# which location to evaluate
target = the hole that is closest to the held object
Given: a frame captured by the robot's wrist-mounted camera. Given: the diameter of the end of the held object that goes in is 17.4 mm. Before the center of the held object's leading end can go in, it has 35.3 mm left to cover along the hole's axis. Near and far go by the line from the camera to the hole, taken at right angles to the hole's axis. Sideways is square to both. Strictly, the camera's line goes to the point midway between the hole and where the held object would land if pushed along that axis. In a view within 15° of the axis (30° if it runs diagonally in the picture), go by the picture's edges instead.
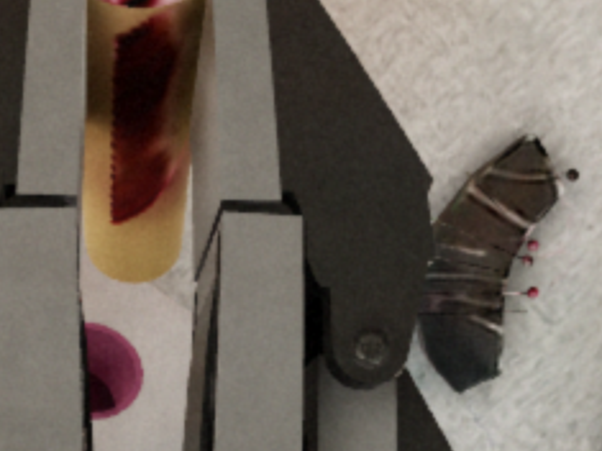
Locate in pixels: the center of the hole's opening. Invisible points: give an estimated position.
[90, 369]
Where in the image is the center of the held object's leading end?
[133, 241]
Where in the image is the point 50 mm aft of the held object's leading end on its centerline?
[139, 54]
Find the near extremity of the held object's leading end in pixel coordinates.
[116, 281]
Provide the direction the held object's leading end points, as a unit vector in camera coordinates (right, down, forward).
[0.00, 0.61, 0.79]
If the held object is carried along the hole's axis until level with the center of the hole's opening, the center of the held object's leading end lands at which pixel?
[91, 335]
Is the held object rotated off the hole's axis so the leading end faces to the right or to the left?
right
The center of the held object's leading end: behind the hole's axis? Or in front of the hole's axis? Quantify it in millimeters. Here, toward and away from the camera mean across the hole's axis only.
behind, 7.5 mm
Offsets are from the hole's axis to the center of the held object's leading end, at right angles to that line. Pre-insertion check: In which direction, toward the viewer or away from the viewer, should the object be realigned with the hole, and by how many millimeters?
Toward the viewer, 7.5 mm
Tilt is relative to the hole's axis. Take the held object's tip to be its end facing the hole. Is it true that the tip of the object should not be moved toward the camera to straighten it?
No
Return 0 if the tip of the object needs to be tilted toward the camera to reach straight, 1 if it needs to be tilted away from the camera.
0
